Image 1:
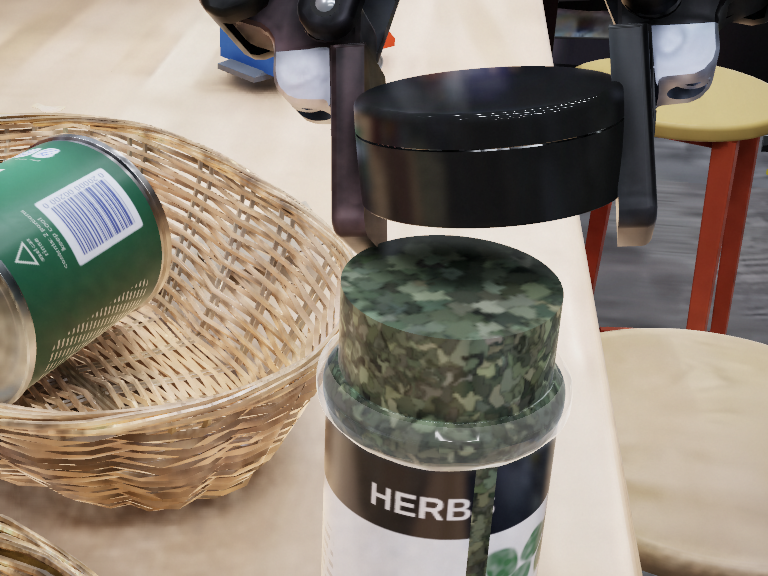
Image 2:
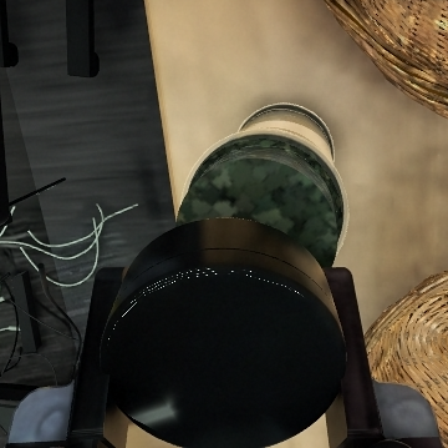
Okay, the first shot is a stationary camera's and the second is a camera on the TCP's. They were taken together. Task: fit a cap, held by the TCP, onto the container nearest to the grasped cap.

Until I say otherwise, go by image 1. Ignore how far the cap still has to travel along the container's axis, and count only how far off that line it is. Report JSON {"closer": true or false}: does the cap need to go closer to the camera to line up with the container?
{"closer": true}
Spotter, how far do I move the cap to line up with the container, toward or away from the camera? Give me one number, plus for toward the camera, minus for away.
+13.1 mm
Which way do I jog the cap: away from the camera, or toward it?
toward
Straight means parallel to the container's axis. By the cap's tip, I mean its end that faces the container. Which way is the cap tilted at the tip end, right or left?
Right
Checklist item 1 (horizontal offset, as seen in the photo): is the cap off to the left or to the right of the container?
Right
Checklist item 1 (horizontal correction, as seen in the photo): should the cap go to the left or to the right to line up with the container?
Left
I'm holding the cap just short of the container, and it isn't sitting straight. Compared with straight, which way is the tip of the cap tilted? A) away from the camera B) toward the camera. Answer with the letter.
B
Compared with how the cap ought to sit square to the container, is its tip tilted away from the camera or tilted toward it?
Toward it
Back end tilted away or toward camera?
away
